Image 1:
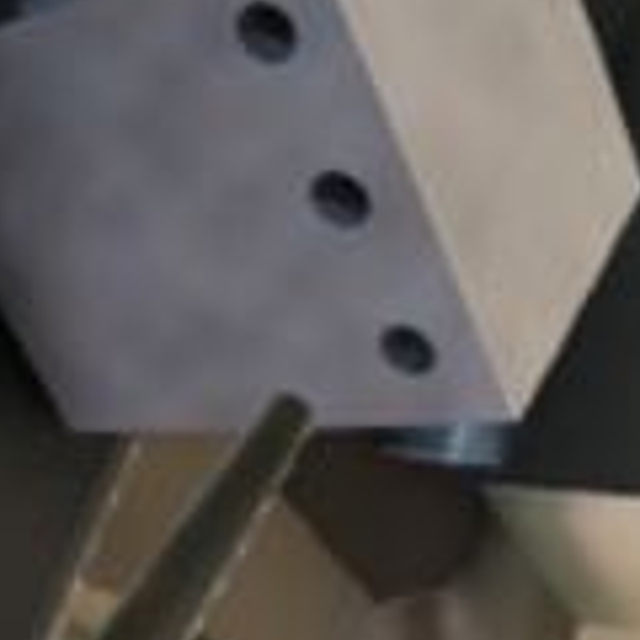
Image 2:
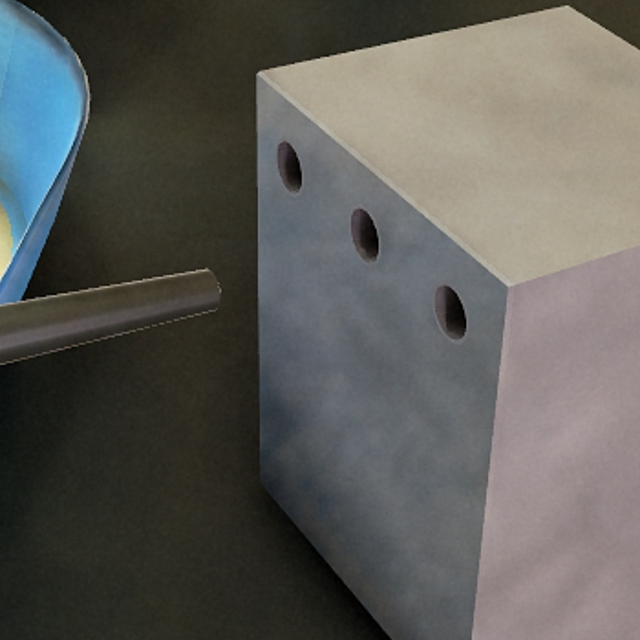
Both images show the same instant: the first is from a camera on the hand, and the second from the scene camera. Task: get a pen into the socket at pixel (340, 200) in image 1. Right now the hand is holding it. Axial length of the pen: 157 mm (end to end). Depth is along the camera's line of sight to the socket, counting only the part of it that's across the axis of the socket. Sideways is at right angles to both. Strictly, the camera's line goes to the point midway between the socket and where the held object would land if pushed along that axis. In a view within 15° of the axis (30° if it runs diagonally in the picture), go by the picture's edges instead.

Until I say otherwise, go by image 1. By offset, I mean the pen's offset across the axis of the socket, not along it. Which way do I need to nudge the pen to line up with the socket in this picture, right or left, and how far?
Left, 7.8 mm
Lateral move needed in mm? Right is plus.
-7.8 mm
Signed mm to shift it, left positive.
7.8 mm
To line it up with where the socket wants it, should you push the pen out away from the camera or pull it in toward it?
Pull in
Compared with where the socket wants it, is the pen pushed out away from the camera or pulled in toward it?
Pushed out
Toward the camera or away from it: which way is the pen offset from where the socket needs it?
Away
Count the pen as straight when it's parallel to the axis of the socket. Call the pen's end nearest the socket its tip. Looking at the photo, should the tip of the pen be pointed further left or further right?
It should be pointed further right.
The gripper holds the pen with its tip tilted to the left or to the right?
The tip is tilted to the left.
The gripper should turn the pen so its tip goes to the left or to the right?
So the tip goes to the right.
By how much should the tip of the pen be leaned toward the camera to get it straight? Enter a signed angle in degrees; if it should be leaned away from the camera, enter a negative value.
4°
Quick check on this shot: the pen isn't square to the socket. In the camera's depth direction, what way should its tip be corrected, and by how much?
Toward the camera, 4°
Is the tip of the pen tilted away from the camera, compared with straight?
Yes
